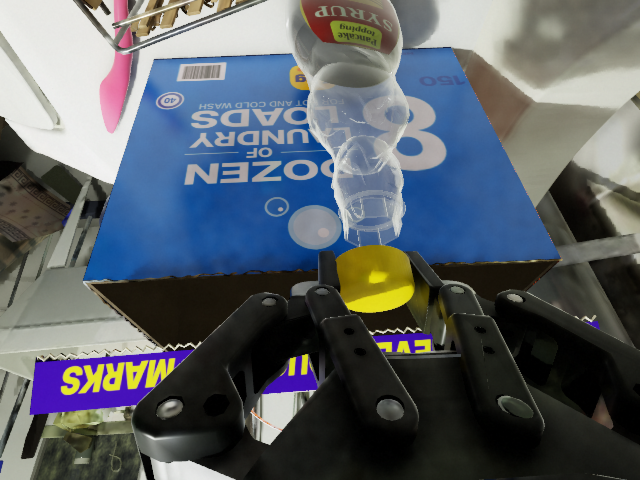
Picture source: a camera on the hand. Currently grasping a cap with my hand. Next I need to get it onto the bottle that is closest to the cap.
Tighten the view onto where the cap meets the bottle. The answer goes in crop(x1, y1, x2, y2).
crop(290, 160, 440, 310)
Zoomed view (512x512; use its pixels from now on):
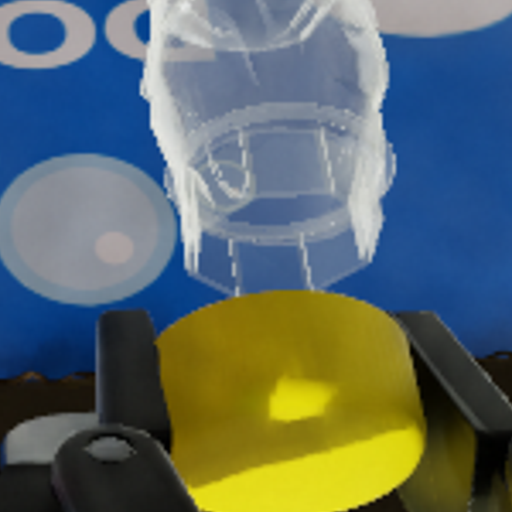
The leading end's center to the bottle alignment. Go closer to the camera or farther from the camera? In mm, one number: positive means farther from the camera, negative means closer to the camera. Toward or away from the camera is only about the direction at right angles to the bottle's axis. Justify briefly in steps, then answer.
Leading end at [274, 362], bottle at [283, 248]
Gap along the axis ≈ 24.2 mm
Pushed straight on, it lands at [252, 216]
Its miss has a component of 36.1 px closer to the camera
Scale that way ≈ 3.83 px/mm
Offset = 36.1 / 3.83 = 9.4 mm
=> 9.4
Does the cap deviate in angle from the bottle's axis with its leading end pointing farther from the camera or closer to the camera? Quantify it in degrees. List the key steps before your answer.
If it were straight, the cap would be seen about 62° from end-on
It's seen about 58° from end-on
Its tail end leans 62 - 58 = 4° closer to the camera, so its leading end points farther from the camera
=> farther, 4 degrees
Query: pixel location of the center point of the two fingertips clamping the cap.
[261, 367]
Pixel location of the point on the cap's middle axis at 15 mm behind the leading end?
[289, 463]
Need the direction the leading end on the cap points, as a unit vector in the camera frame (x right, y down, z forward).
[-0.04, -0.80, 0.60]
